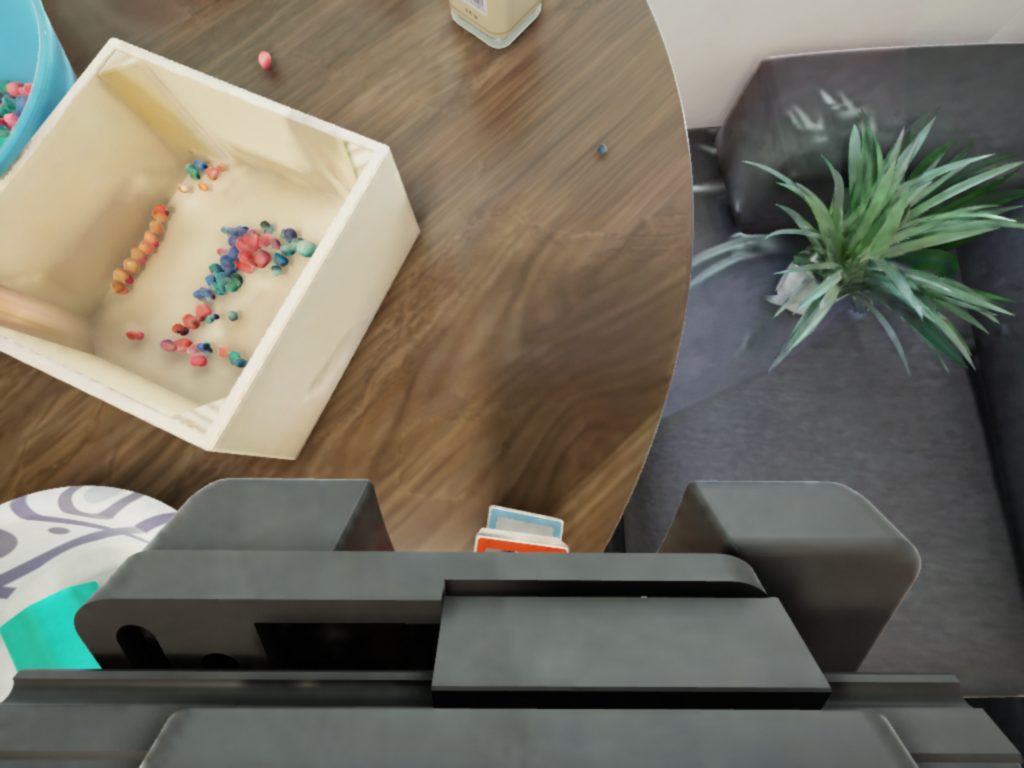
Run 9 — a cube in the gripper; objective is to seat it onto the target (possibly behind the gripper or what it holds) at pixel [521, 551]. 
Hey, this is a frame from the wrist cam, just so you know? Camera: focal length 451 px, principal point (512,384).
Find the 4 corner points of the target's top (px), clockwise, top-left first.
(491,507), (564,521), (553,596), (478,582)

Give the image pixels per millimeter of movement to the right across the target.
2.6

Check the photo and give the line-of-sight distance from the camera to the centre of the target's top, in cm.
18.5 cm

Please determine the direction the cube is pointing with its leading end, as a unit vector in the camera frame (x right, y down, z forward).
[0.00, 0.19, 0.98]

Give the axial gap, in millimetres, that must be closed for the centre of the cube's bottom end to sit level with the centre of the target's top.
Unclear from nearly end-on: roughly 1 to 20 mm. A look from the side would settle it.

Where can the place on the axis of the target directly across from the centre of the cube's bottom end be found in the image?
(521,553)

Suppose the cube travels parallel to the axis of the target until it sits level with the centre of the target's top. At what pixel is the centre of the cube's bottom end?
(515,571)

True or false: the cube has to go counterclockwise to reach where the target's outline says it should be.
False.

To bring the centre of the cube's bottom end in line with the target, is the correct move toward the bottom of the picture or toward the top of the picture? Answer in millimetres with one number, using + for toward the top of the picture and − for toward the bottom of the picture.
+7.2

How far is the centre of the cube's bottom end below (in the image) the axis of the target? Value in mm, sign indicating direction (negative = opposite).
+7.2

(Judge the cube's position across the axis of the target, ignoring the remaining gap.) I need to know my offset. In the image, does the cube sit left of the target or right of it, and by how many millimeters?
Left of it, 2.5 mm

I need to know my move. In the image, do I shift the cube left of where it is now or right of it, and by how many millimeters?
Right of it, 2.5 mm
